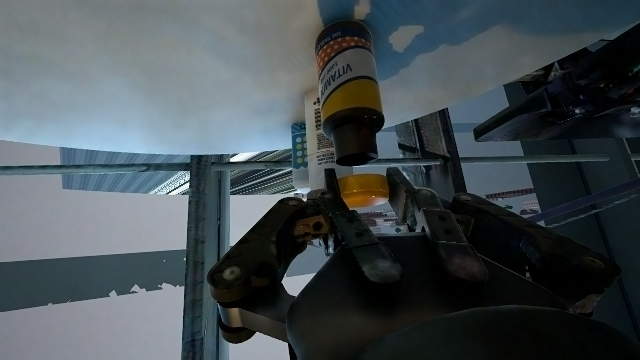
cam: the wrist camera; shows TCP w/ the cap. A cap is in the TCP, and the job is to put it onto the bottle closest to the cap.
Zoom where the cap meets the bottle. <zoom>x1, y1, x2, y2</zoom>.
<zoom>300, 120, 400, 220</zoom>
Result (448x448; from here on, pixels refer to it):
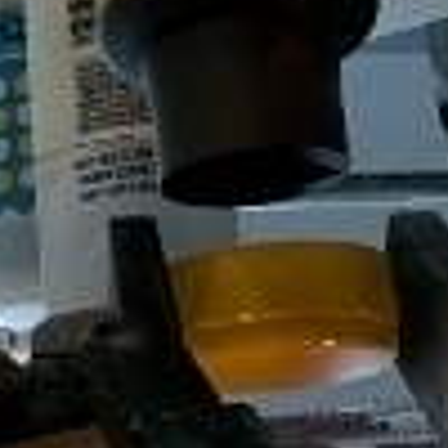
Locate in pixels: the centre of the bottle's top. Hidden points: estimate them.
(254, 179)
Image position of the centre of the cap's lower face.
(262, 278)
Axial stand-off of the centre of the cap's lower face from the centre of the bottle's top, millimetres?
17.1 mm
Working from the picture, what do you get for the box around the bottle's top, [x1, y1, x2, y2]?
[158, 146, 351, 208]
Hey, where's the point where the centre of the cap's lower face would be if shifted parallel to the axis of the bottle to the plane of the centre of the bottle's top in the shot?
(251, 176)
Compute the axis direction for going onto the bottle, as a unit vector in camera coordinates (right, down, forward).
[-0.07, -0.97, 0.24]
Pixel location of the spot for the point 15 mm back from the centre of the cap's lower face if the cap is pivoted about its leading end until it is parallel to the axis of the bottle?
(273, 372)
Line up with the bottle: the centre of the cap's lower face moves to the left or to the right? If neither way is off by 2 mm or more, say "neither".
neither
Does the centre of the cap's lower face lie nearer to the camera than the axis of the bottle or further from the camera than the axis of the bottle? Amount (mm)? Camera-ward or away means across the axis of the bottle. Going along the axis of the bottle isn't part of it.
Unclear from this view: probably between 7.0 mm nearer and 4.0 mm further. I'd look again from closer, or from another side.
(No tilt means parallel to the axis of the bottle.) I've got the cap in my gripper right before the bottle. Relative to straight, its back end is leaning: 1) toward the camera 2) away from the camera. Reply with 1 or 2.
1
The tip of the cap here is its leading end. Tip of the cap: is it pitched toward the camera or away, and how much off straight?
Away, 2°
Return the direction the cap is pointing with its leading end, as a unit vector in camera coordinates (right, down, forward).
[-0.06, -0.96, 0.28]
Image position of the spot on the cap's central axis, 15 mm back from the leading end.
(273, 371)
